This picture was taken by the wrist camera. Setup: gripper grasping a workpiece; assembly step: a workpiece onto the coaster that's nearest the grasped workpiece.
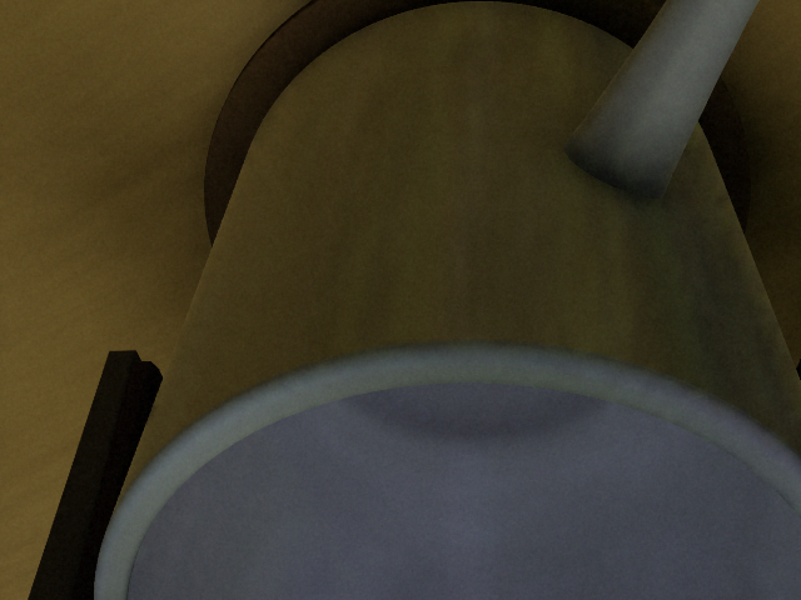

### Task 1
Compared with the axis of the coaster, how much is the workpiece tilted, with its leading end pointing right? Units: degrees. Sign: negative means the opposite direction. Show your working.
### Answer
Leading end at (474, 240)
50 mm back along its center line: (474, 410)
If it were straight, that would be at (479, 438)
The difference has a component of 4.7 px left
At about 7.32 px/mm, that's 4.7 / 7.32 = 0.6 mm
Its back end leans asin(0.6 / 50) = 1° that way, so its leading end points right
Answer: 1

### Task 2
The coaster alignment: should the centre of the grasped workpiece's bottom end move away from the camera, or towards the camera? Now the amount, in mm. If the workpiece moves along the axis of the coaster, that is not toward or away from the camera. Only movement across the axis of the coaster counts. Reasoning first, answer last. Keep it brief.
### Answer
Leading end at (474, 240), coaster at (472, 228)
Gap along the axis ≈ 5.5 mm
Pushed straight on, it lands at (474, 224)
Its miss has a component of 4.0 px towards the camera
Scale that way ≈ 4.56 px/mm
Offset = 4.0 / 4.56 = 0.9 mm
Answer: Away, 0.9 mm

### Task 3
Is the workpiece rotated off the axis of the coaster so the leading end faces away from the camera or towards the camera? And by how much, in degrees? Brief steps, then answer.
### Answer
If it were straight, the workpiece would be seen about 33° from end-on
It's seen about 27° from end-on
Its back end leans 33 - 27 = 6° towards the camera, so its leading end points away from the camera
Answer: Away, 6°
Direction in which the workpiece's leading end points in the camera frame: [0.07, -0.51, 0.85]
